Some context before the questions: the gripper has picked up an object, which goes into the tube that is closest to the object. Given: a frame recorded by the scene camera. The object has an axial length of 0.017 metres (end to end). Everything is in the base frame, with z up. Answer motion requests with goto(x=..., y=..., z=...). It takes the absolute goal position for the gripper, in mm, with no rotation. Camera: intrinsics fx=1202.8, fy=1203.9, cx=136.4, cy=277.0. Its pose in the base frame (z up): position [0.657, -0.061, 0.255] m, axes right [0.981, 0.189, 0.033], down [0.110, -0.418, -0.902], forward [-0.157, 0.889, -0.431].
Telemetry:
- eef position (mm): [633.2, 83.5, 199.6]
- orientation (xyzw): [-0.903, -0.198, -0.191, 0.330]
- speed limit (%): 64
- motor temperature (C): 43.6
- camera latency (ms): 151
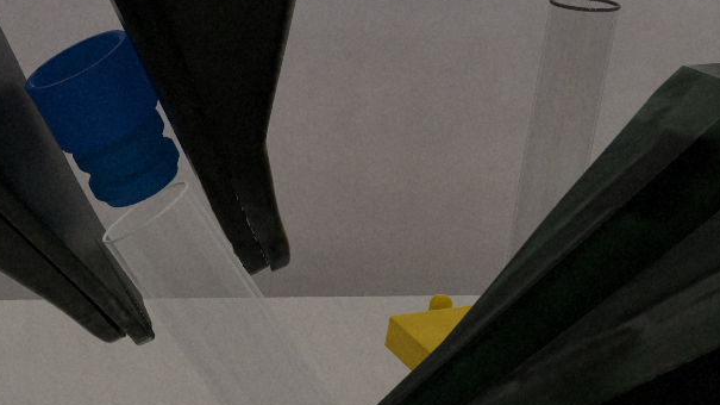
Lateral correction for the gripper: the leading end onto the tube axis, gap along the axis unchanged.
goto(x=632.0, y=83.2, z=198.7)
